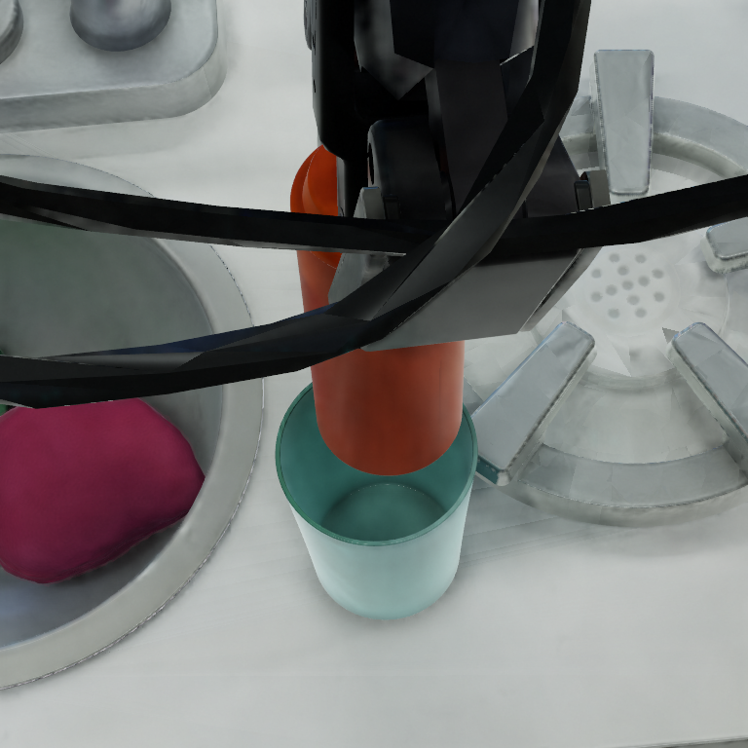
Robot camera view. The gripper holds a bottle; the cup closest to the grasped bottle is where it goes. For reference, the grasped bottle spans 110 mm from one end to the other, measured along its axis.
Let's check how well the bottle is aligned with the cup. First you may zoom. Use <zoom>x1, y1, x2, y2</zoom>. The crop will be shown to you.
<zoom>240, 200, 660, 620</zoom>
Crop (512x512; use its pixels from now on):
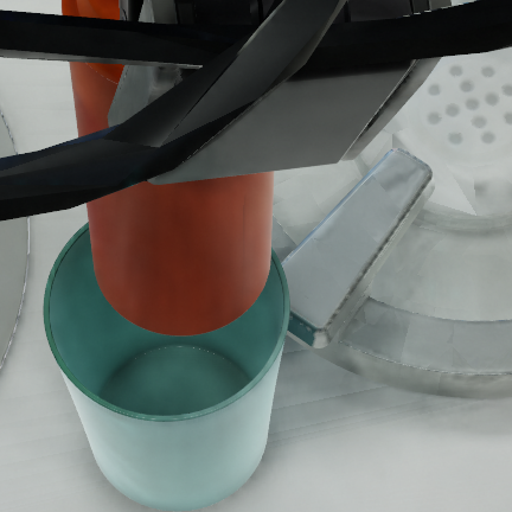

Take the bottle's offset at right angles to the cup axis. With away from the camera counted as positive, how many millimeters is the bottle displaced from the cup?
7.0 mm

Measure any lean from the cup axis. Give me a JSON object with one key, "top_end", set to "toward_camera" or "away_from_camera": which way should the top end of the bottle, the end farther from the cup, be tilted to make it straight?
{"top_end": "toward_camera"}

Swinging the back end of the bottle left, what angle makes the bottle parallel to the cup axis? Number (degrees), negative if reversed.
+1
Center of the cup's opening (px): [166, 304]
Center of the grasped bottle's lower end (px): [182, 260]
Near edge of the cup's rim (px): [175, 415]
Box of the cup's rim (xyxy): [48, 199, 283, 413]
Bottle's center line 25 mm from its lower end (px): [179, 192]
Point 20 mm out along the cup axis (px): [162, 261]
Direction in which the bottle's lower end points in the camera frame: [0.03, 0.51, 0.86]
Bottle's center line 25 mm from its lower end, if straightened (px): [177, 203]
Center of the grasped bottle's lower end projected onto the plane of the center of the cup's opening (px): [182, 269]
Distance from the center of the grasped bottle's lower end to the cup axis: 7.9 mm
